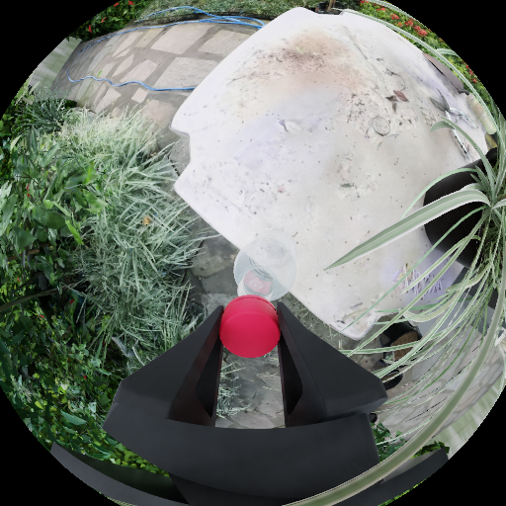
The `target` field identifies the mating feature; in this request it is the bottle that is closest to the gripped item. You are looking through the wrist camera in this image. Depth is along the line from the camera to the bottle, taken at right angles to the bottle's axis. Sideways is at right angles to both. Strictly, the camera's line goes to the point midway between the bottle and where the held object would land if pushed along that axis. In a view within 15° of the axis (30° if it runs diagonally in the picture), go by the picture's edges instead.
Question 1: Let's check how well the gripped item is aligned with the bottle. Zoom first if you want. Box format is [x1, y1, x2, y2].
[210, 240, 330, 360]
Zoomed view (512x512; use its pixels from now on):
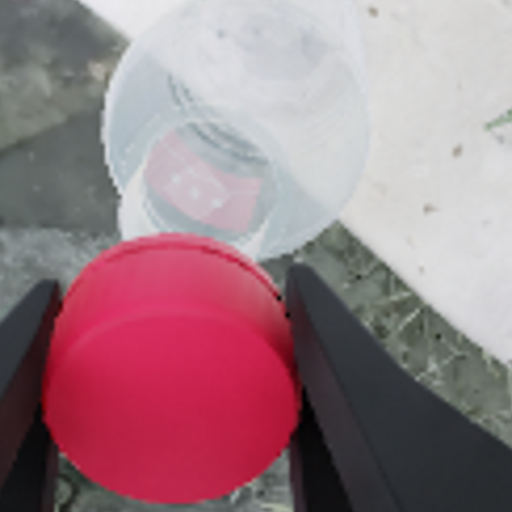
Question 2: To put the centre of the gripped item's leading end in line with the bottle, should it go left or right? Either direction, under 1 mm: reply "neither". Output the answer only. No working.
Left
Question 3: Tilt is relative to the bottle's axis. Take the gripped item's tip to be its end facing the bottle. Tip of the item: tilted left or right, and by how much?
Left by 10°
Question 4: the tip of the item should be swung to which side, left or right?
right
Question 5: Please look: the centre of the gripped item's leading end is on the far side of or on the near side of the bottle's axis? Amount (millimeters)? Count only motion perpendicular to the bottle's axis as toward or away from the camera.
Far side, 3 mm
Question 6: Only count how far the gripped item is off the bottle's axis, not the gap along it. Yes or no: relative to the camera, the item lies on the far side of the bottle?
Yes
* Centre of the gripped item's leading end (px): (173, 337)
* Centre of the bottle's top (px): (190, 222)
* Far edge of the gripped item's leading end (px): (134, 422)
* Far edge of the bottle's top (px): (164, 282)
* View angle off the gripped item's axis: 31°
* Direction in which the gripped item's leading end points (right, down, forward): [0.00, -0.21, 0.98]
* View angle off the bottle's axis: 25°
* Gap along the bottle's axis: 30 mm
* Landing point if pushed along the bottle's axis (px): (209, 248)
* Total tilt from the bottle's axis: 11°
